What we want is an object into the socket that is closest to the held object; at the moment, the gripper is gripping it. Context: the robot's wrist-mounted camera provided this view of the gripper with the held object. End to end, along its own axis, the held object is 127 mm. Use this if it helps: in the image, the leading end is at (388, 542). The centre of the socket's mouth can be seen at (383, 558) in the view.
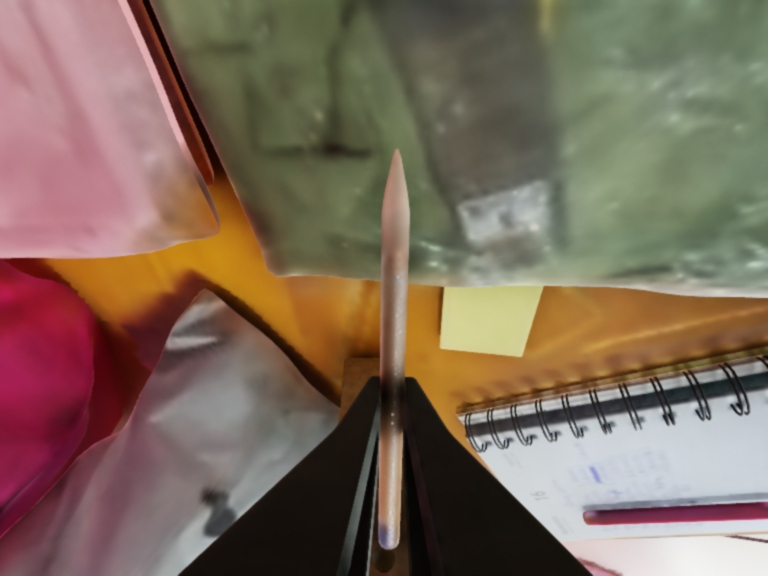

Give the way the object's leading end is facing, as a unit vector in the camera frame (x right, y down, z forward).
[-0.01, 0.96, 0.29]
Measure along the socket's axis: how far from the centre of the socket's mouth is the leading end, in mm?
Can't tell exactly from nearly end-on: about 1 to 18 mm. A look from the side would help.
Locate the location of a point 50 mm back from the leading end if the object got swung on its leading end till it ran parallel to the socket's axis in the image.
(389, 476)
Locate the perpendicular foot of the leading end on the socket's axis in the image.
(383, 554)
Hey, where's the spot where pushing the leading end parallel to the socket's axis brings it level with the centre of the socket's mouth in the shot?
(388, 546)
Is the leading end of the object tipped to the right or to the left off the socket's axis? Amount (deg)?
left, 1 degree
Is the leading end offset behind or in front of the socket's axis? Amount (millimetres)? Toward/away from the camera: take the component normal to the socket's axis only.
behind, 3.5 mm
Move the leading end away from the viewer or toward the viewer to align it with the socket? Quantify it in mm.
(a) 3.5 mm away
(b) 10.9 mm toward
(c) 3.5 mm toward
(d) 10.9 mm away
c
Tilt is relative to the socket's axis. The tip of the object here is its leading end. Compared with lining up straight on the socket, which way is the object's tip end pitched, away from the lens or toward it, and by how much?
Toward the lens, 22°
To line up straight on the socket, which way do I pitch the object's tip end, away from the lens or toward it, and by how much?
Away from the lens, 22°
